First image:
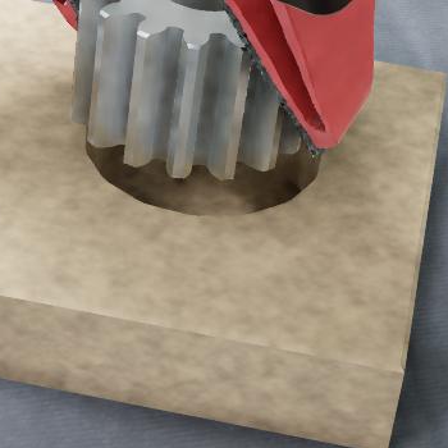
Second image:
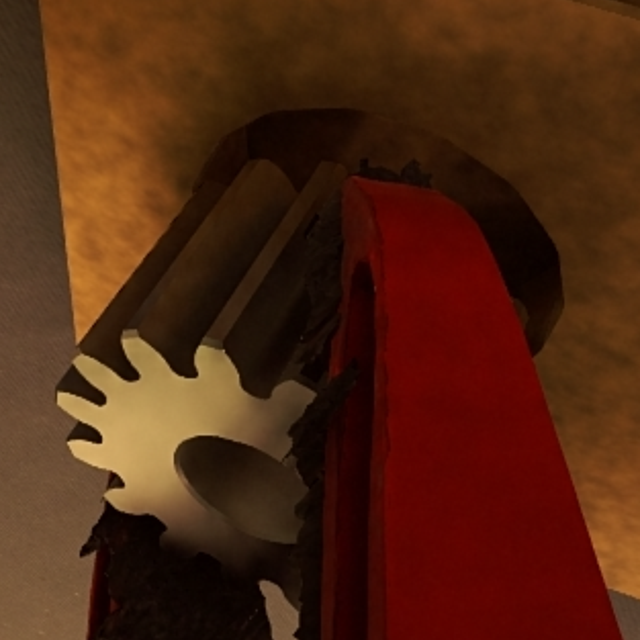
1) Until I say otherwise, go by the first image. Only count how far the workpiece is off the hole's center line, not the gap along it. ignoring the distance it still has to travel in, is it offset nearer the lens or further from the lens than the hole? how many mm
further from the lens, 1.1 mm
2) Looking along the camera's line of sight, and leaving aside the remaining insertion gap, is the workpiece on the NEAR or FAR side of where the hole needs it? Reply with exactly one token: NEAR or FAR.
FAR
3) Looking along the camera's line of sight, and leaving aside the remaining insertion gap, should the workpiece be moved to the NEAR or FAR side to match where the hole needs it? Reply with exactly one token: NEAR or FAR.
NEAR
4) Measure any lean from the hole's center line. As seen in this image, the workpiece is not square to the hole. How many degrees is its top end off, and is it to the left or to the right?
2 degrees, to the right
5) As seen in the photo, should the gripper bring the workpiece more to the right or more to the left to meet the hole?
It should bring it more to the right.
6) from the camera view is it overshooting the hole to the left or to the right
to the left
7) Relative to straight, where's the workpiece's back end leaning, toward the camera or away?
It's leaning away from the camera.
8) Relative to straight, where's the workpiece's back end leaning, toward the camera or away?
It's leaning away from the camera.
